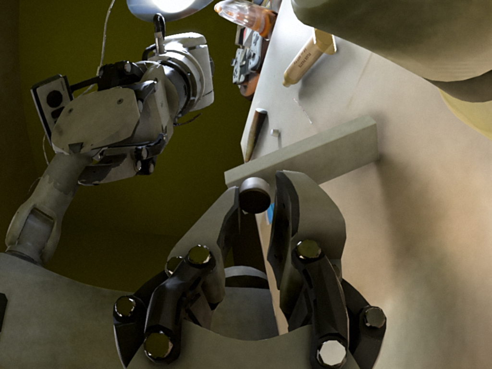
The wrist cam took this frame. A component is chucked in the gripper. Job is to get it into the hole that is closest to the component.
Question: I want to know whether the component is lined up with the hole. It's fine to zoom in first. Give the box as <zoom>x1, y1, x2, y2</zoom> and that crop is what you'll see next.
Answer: <zoom>200, 130, 300, 230</zoom>
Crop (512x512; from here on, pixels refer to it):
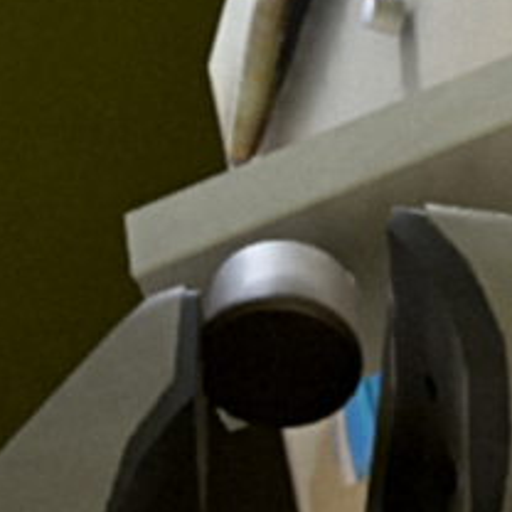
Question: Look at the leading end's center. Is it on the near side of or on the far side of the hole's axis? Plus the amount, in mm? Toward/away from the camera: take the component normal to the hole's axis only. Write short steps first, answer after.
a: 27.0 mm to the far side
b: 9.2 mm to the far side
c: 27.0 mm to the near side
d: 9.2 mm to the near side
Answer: Leading end at (282, 299), hole at (290, 310)
Gap along the axis ≈ 8.4 mm
Pushed straight in, it lands at (270, 249)
Its miss has a component of 64.1 px to the near side
Scale that way ≈ 6.96 px/mm
Offset = 64.1 / 6.96 = 9.2 mm
Final answer: d
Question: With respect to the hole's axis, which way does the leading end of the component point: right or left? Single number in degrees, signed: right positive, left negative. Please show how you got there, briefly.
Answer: Leading end at (282, 299)
10 mm back along its center line: (278, 364)
If it were straight, that would be at (299, 365)
The difference has a component of 20.5 px left
At about 10.39 px/mm, that's 20.5 / 10.39 = 2.0 mm
Its tail end leans asin(2.0 / 10) = 12° that way, so its leading end points right
Final answer: 12
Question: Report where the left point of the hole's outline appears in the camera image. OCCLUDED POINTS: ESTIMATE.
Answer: (220, 327)
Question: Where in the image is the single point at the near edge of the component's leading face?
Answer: (269, 241)
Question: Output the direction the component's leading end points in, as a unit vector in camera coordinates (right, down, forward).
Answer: [0.07, -0.61, 0.79]
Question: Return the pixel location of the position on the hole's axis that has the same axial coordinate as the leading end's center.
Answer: (303, 361)
